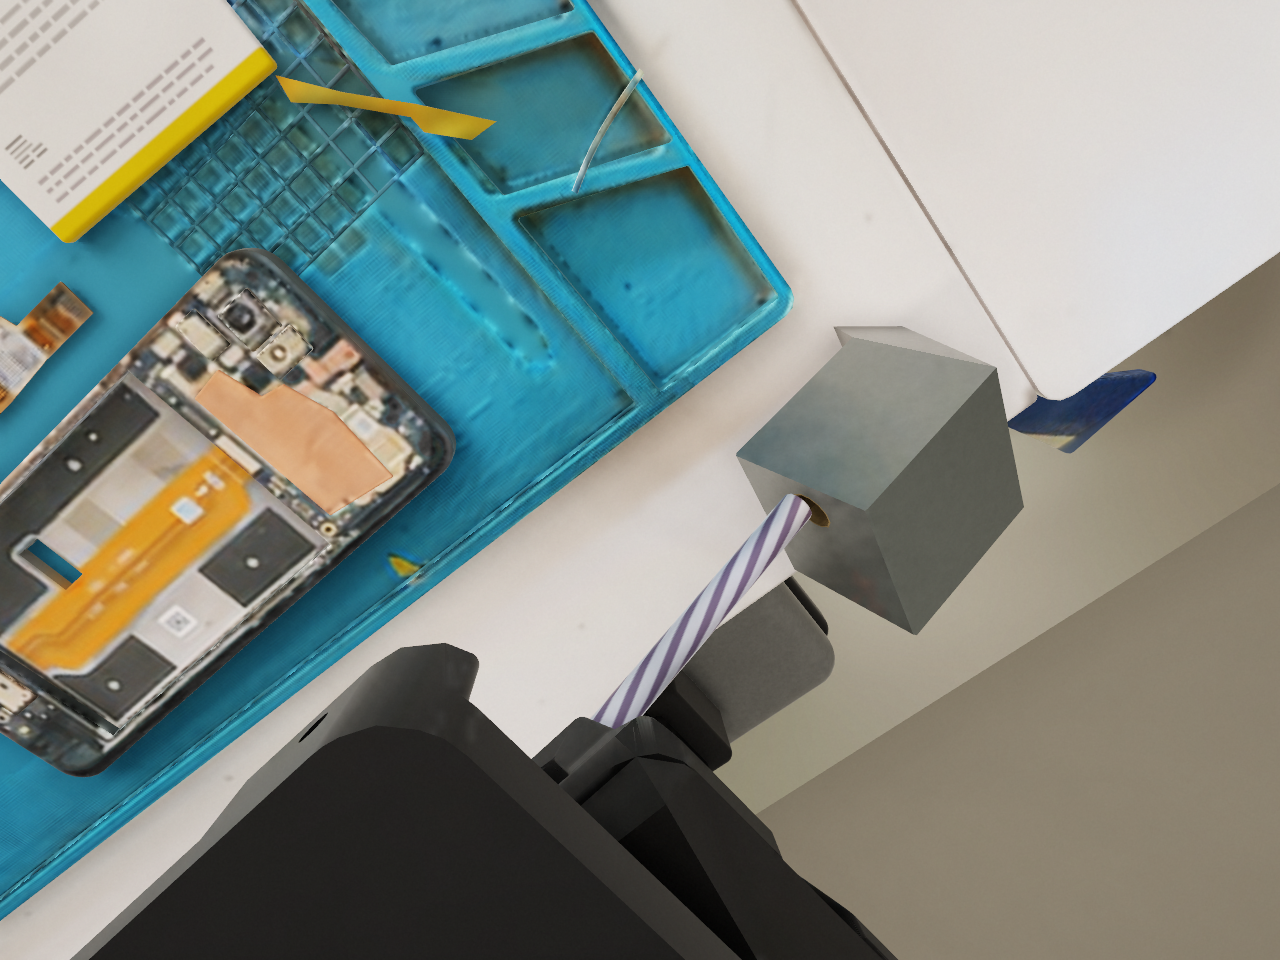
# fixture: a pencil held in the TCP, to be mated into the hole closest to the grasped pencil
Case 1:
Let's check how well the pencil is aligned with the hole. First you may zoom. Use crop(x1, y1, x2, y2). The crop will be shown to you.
crop(710, 460, 870, 620)
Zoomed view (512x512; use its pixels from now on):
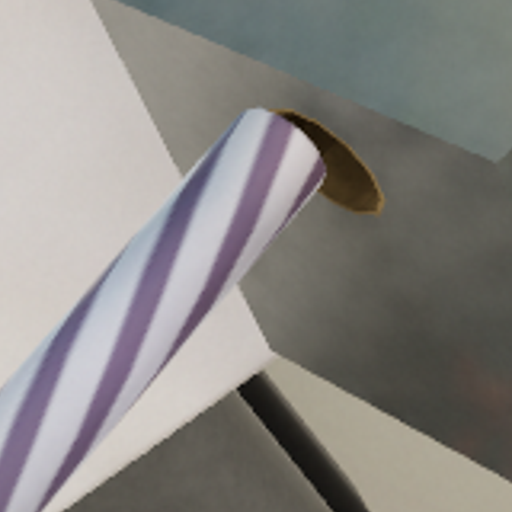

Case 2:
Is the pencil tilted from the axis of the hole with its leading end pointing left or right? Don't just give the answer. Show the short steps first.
Leading end at [285, 143]
30 mm back along its center line: [18, 452]
If it were straight, that would be at [1, 443]
The difference has a component of 19.1 px right
At about 15.03 px/mm, that's 19.1 / 15.03 = 1.3 mm
Its tail end leans asin(1.3 / 30) = 2° that way, so its leading end points left
Answer: left

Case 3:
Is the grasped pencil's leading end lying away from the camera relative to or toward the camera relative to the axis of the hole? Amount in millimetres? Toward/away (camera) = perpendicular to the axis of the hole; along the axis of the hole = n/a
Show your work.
Leading end at [285, 143], hole at [324, 162]
Gap along the axis ≈ 2.2 mm
Pushed straight in, it lands at [305, 122]
Its miss has a component of 17.6 px toward the camera
Scale that way ≈ 5.27 px/mm
Offset = 17.6 / 5.27 = 3.3 mm
Answer: toward, 3.3 mm
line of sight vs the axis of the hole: 68 degrees
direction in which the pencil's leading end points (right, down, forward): [0.66, -0.68, 0.31]
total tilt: 4 degrees
